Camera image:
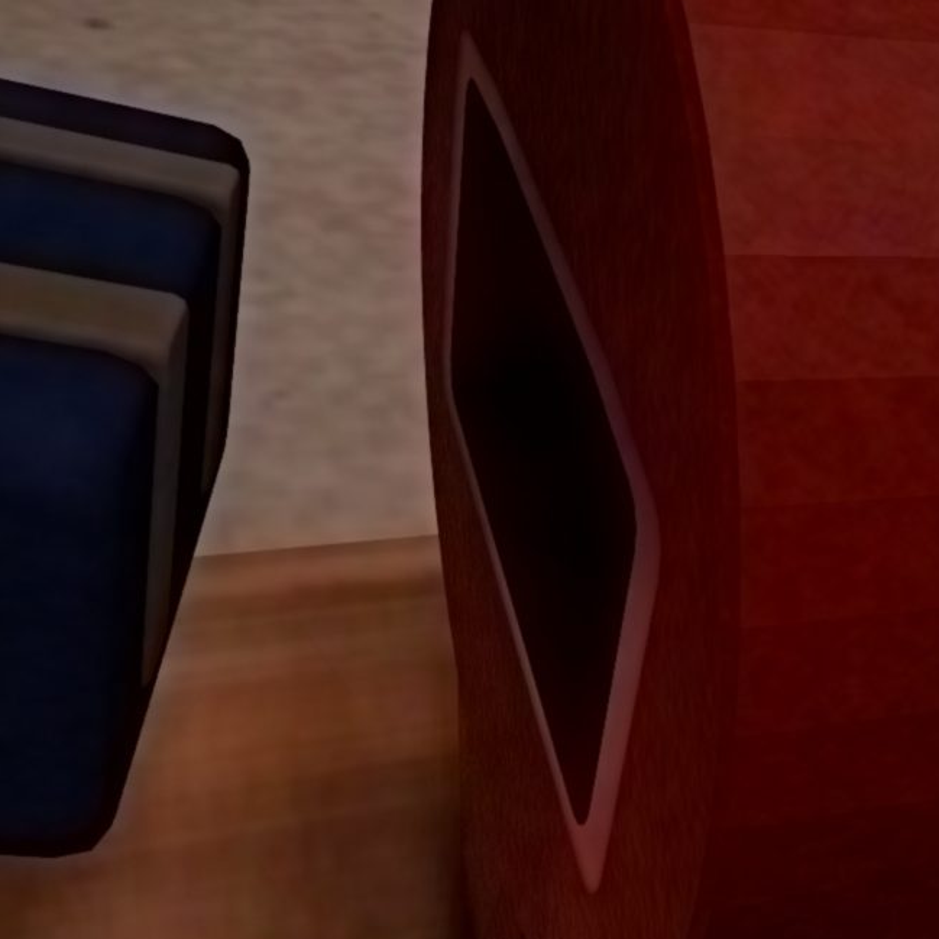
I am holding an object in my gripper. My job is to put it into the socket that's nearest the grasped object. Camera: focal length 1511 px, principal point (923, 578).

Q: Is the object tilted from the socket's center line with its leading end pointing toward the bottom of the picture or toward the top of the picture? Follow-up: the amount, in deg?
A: down, 11.9°
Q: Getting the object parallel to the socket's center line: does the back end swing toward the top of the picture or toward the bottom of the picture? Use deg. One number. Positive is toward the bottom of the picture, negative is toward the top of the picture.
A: 11.9
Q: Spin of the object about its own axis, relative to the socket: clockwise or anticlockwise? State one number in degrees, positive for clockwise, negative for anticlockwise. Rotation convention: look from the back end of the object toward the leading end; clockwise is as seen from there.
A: -9.0
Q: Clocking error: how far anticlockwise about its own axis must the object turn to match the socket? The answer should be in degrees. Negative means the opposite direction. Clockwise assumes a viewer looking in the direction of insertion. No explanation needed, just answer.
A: -9.0
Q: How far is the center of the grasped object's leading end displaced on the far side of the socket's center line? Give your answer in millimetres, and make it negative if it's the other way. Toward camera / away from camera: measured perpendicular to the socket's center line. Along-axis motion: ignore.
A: 0.1
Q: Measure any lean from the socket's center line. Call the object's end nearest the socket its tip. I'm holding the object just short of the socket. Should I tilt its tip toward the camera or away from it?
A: Away from the camera.
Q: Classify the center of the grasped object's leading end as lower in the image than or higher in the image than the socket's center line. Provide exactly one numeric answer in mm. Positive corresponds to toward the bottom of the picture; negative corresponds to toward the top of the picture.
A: 0.5
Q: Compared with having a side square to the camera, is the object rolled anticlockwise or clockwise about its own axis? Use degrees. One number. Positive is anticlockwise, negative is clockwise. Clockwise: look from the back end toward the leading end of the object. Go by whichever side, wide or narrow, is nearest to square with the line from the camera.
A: -30.8
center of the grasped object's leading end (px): (196, 447)
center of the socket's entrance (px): (522, 427)
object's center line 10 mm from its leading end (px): (43, 424)
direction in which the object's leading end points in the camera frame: [0.93, 0.13, 0.35]
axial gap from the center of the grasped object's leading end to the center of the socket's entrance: 23.8 mm
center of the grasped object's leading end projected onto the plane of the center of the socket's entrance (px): (522, 434)
